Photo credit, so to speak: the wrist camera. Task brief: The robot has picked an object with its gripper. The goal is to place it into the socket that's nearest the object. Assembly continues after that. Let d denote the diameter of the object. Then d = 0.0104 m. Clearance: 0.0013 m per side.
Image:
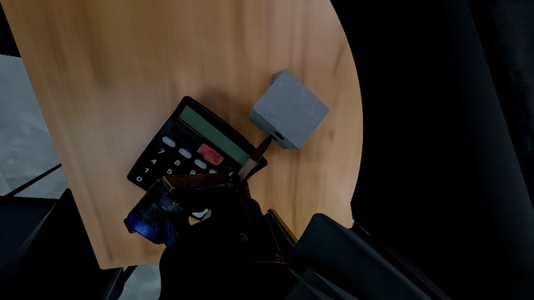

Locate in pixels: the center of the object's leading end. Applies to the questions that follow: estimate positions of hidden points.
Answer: (271, 136)
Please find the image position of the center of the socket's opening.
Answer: (273, 137)
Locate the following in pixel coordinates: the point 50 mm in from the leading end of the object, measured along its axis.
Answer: (244, 172)
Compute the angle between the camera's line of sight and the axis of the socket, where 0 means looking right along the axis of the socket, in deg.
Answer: 78°
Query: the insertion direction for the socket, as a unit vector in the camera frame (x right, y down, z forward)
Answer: [0.63, -0.77, 0.13]
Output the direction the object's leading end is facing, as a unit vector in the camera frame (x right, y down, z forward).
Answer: [0.60, -0.79, 0.16]
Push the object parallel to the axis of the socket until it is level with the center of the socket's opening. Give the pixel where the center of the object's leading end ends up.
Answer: (271, 135)
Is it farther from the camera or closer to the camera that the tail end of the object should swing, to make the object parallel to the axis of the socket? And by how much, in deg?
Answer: farther, 2°
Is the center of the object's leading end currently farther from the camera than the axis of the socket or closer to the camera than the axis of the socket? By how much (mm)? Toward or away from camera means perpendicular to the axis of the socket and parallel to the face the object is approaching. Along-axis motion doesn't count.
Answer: Hard to tell from this view: probably between 11.0 mm closer and 13.0 mm farther. I'd look again from closer, or from another side.
